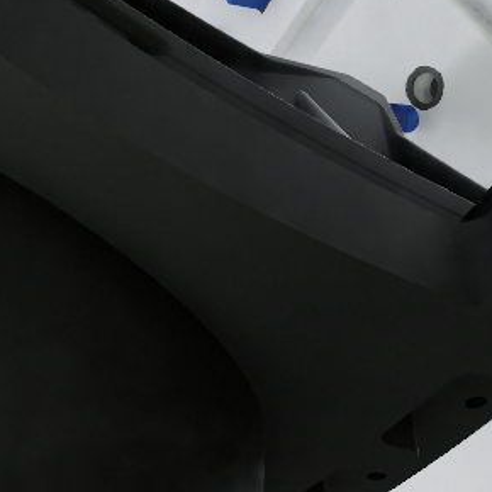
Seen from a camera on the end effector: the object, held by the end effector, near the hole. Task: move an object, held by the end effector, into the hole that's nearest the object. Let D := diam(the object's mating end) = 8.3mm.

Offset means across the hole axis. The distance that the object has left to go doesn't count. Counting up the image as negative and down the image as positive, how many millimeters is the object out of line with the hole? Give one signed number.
+8.8 mm
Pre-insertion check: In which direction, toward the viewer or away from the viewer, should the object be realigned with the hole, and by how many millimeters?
Toward the viewer, 4.1 mm
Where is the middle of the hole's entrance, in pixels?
(424, 87)
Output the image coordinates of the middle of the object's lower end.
(406, 119)
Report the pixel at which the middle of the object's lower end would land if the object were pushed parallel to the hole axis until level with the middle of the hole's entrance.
(413, 118)
